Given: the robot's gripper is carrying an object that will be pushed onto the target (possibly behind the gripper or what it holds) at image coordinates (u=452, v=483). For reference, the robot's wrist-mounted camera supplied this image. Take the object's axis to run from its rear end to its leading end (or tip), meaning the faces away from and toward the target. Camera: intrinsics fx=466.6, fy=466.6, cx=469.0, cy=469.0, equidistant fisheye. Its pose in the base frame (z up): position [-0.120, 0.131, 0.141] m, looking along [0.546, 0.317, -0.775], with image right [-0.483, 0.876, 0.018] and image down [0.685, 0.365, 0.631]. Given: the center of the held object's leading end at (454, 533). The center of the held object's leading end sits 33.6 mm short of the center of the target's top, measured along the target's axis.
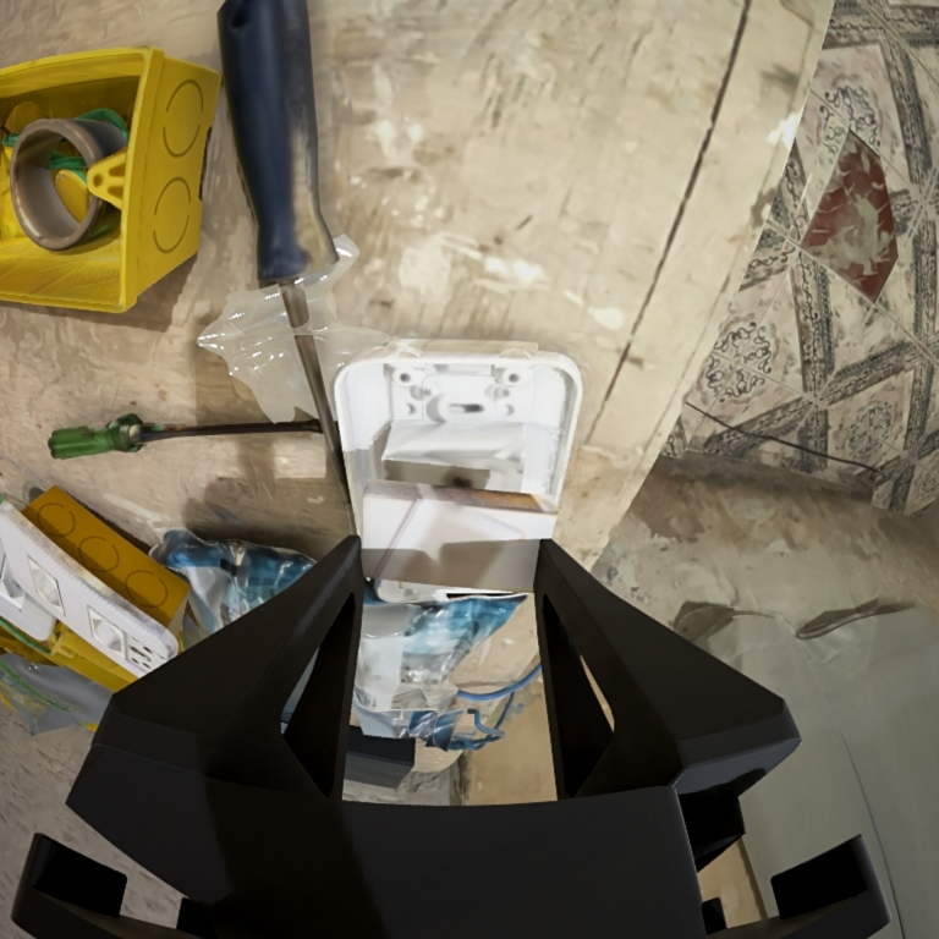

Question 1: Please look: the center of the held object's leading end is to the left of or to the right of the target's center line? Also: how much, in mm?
Right, 0.6 mm

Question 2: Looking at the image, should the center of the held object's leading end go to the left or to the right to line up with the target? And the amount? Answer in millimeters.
Left, 0.6 mm

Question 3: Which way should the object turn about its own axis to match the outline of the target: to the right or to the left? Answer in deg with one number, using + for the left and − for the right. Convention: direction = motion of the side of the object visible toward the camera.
6

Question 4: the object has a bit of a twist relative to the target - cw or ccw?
cw

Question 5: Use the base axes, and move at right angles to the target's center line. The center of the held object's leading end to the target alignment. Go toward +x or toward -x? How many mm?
+x, 11.0 mm

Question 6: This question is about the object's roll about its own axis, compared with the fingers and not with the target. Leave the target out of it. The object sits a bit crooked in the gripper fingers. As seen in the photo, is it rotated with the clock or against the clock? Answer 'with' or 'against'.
with

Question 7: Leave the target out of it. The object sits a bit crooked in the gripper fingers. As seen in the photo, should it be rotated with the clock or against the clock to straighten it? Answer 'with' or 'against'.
against

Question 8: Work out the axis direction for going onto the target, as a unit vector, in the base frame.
[0.00, 0.00, -1.00]

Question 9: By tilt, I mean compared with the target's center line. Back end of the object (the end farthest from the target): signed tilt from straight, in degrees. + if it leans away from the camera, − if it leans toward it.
-13°

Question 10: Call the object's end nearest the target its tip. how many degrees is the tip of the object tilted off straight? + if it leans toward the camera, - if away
-13°

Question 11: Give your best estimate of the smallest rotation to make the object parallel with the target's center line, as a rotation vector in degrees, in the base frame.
[-5, 12, 0]

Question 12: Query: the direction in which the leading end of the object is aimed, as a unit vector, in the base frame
[0.21, 0.09, -0.97]

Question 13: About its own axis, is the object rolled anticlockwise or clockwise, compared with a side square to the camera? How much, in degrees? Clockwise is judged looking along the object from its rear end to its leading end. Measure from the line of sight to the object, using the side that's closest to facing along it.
Clockwise, 7 deg

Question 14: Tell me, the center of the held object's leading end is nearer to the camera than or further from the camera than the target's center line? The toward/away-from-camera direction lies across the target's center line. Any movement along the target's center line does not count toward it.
Nearer

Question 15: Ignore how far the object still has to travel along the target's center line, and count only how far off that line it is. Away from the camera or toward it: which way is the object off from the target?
toward

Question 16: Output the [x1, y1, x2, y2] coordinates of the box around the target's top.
[379, 454, 527, 510]

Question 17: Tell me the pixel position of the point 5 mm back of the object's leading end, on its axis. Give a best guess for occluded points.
(454, 544)

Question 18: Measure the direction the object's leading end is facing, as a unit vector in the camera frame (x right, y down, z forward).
[-0.04, -0.44, 0.90]

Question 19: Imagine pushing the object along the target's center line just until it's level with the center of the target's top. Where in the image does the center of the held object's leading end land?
(454, 454)

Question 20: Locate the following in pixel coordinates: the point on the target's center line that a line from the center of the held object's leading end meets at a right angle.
(451, 563)

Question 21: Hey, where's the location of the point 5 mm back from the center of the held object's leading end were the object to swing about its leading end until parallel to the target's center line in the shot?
(454, 548)
